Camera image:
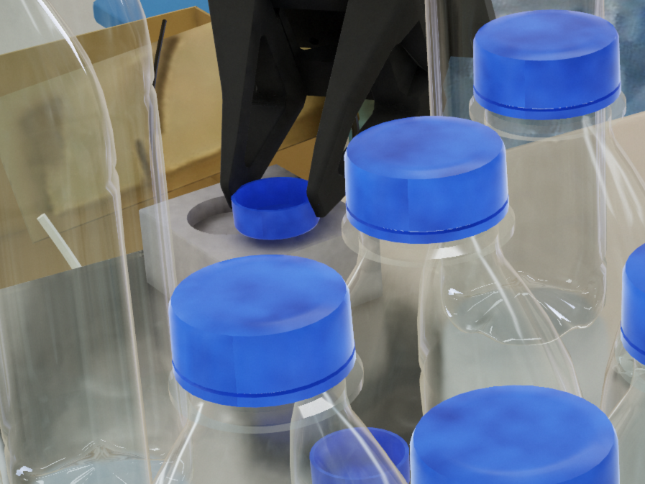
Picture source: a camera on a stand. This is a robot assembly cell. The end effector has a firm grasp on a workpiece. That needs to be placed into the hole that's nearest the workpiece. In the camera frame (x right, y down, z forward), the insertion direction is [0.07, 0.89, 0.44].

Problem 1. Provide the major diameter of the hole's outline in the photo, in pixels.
92
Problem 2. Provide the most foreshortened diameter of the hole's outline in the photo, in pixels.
39
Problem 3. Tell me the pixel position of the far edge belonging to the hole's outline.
(231, 194)
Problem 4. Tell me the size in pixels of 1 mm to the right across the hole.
2.9
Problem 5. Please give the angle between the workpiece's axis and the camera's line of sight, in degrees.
66
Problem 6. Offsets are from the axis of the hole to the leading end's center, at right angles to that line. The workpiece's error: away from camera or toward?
Toward the camera.
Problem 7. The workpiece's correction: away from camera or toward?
Away from the camera.
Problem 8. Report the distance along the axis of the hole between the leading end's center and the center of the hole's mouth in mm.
3.0 mm
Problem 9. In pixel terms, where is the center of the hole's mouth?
(233, 214)
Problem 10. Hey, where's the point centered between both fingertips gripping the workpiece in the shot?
(271, 203)
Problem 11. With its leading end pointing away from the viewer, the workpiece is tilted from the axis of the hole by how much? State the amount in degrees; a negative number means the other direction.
-2
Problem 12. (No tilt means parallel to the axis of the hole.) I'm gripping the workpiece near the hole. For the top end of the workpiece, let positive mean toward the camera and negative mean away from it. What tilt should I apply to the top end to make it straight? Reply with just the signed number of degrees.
2
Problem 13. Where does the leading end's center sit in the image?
(277, 223)
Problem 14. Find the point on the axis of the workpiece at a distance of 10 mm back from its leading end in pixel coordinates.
(275, 196)
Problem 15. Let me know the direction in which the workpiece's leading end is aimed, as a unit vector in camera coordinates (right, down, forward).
[0.08, 0.91, 0.41]
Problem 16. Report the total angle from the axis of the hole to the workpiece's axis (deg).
2
